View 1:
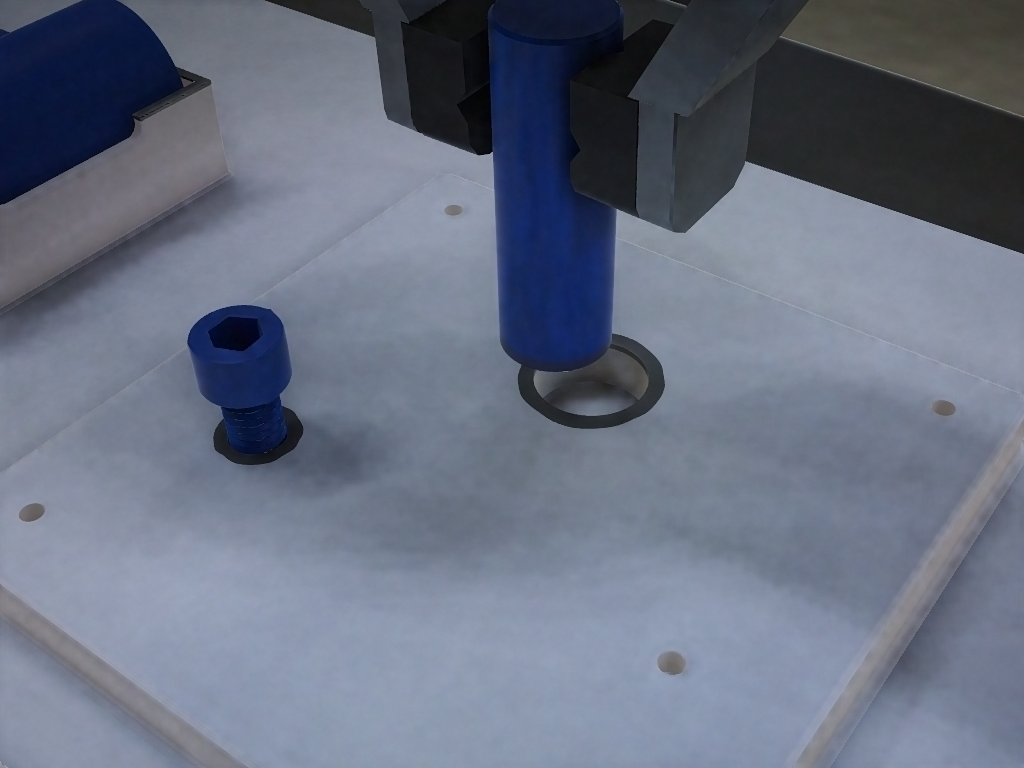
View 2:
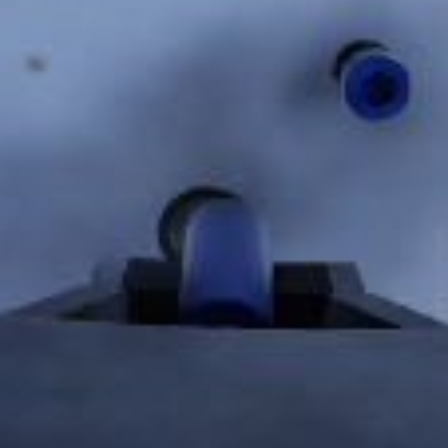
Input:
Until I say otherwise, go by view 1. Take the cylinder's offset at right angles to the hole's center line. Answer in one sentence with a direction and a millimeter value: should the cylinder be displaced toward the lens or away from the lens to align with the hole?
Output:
It should be displaced 1.1 mm away from the lens.
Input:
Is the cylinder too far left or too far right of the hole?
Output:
left
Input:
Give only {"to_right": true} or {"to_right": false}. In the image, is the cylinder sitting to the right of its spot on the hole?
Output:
{"to_right": false}
